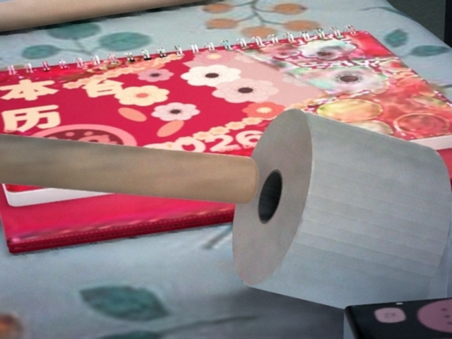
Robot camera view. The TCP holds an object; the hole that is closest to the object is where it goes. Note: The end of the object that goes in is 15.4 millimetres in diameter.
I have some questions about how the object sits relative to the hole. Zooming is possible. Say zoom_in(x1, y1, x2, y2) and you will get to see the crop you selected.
zoom_in(110, 50, 340, 280)
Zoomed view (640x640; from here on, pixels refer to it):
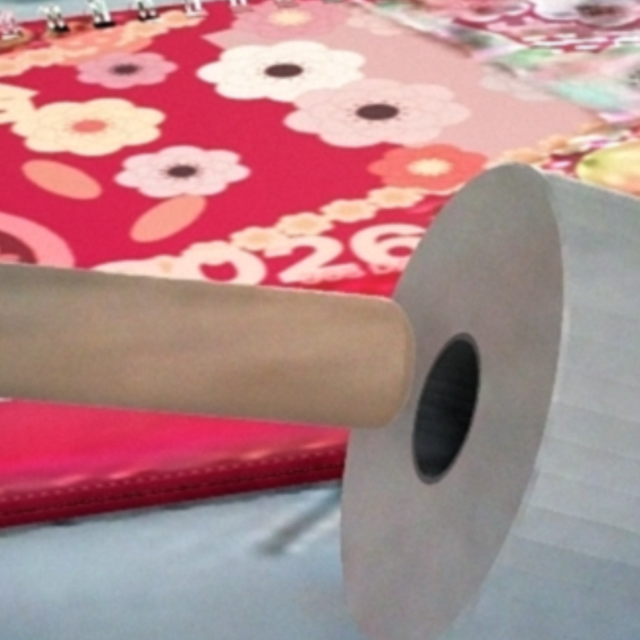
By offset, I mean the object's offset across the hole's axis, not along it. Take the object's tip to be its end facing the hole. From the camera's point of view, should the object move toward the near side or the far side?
Toward the far side.
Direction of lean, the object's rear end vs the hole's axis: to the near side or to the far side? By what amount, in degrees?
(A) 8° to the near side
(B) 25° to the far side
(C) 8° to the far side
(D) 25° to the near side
C
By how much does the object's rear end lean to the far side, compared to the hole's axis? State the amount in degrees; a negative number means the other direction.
8
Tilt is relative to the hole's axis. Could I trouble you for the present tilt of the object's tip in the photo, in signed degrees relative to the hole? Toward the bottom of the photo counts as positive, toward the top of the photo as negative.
-10°
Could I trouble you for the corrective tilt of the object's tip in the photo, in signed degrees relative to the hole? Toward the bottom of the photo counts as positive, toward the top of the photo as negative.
+10°
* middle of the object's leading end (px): [412, 366]
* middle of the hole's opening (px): [446, 408]
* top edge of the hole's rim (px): [464, 339]
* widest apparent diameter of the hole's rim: 142 px
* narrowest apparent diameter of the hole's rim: 53 px
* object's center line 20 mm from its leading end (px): [242, 351]
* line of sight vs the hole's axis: 68°
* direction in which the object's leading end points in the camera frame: [0.98, 0.09, 0.20]
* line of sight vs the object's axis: 77°
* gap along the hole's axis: 8 mm
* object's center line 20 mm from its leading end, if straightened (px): [253, 324]
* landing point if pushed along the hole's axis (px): [473, 382]
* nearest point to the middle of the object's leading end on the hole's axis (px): [385, 392]
